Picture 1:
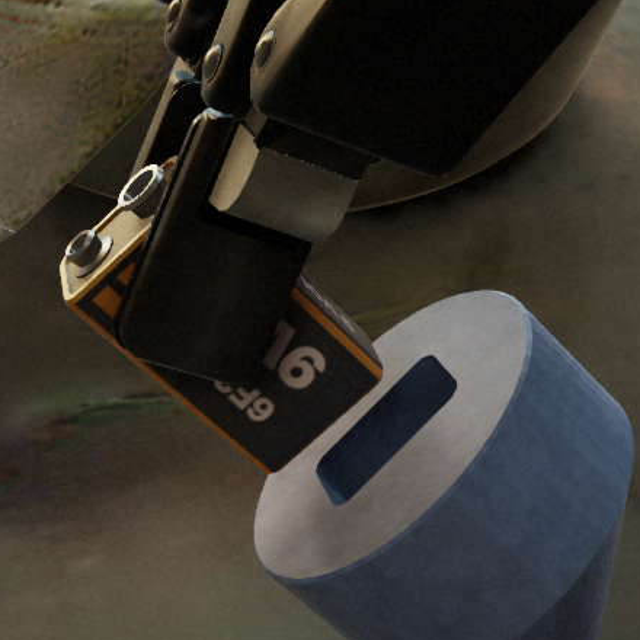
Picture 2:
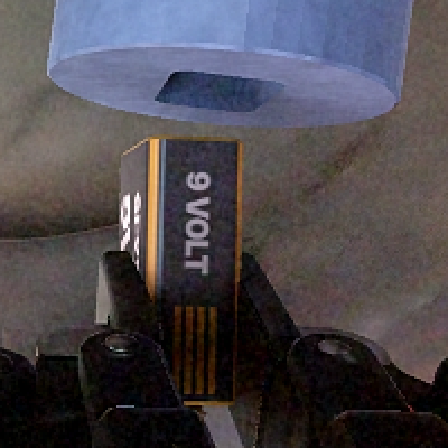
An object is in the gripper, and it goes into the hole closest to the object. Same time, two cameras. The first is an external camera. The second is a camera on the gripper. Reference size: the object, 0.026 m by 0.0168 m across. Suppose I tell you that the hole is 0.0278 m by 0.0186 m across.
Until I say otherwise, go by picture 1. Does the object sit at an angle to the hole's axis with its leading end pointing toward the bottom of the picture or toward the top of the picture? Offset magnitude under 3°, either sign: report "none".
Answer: none
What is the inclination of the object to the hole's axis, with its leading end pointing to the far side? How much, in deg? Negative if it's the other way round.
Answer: +6
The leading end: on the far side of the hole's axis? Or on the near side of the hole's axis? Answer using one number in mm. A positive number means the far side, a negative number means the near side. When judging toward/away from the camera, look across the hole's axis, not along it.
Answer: +5.0
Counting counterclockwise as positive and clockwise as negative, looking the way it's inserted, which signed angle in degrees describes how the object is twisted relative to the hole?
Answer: -7°
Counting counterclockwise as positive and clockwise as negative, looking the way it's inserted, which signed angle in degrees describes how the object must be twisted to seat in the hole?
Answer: 7°
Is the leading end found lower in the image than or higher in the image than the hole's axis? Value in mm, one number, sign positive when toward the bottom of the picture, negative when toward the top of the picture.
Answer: +4.4
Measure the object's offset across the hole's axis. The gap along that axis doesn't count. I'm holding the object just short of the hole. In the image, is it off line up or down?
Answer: down
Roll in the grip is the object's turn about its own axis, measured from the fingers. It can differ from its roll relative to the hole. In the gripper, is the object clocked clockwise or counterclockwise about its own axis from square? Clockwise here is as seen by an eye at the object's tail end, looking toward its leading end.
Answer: clockwise
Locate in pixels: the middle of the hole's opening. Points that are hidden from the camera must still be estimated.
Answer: [384, 428]
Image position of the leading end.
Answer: [318, 404]
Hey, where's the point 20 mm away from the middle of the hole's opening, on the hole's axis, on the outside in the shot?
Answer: [300, 350]
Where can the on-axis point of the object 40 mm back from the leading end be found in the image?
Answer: [145, 248]
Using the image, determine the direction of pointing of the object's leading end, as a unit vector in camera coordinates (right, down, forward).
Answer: [0.63, 0.60, 0.50]
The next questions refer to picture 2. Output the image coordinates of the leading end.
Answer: [178, 147]
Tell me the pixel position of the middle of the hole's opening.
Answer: [215, 93]
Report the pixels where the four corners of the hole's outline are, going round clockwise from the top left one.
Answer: [174, 69], [290, 83], [249, 113], [152, 101]
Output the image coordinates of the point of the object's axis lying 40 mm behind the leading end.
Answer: [173, 367]
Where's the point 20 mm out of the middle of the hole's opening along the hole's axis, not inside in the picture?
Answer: [200, 206]
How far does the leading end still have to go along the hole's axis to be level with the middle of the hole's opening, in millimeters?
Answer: 9.4 mm
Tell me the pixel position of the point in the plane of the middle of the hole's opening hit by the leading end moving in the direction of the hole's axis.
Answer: [185, 95]
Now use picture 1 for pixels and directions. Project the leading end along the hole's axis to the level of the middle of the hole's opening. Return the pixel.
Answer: [356, 439]
